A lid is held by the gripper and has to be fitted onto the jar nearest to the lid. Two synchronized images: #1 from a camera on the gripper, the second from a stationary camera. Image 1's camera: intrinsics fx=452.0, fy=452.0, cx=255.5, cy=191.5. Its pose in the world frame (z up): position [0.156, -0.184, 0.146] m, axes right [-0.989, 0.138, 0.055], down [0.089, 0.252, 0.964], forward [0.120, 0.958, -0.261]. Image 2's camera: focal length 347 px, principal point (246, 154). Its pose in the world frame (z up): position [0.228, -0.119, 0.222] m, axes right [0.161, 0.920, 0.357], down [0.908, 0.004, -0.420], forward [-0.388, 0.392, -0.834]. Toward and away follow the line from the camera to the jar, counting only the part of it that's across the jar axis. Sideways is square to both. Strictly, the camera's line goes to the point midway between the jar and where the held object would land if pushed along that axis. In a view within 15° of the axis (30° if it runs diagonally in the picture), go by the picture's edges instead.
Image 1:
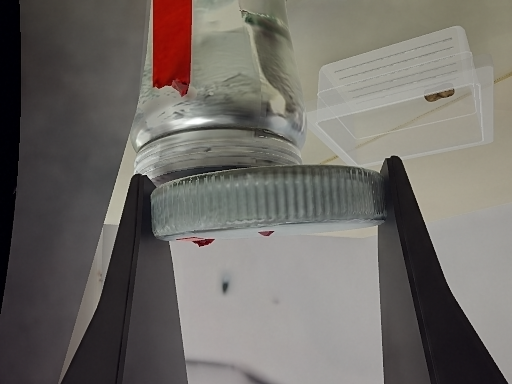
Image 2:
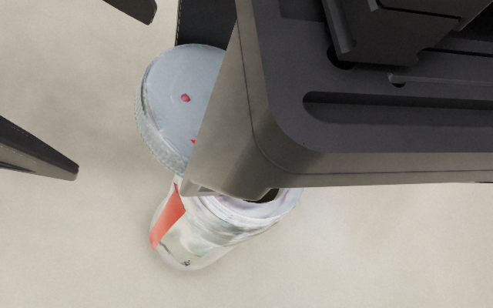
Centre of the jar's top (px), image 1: (220, 191)
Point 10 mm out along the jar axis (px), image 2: (264, 150)
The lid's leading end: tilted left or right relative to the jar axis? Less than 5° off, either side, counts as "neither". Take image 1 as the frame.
neither
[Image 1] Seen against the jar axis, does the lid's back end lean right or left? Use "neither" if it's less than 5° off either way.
neither
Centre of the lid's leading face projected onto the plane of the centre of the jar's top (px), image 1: (265, 167)
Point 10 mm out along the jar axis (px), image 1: (221, 227)
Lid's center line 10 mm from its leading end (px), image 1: (269, 230)
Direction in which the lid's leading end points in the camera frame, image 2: [-0.47, 0.41, 0.78]
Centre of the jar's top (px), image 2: (254, 161)
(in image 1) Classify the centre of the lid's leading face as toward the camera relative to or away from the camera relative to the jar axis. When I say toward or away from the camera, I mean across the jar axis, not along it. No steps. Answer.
Toward
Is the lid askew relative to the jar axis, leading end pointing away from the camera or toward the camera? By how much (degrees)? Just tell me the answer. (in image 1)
Toward, 7.2°
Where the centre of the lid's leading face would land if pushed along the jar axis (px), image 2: (204, 126)
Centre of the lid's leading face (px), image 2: (207, 119)
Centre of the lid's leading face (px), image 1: (266, 187)
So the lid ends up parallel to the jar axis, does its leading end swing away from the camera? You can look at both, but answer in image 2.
Yes
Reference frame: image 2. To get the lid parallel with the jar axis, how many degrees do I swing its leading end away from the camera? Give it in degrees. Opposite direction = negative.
4.5
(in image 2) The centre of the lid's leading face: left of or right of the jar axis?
Left
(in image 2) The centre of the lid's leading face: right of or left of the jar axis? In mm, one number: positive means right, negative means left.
-22.9
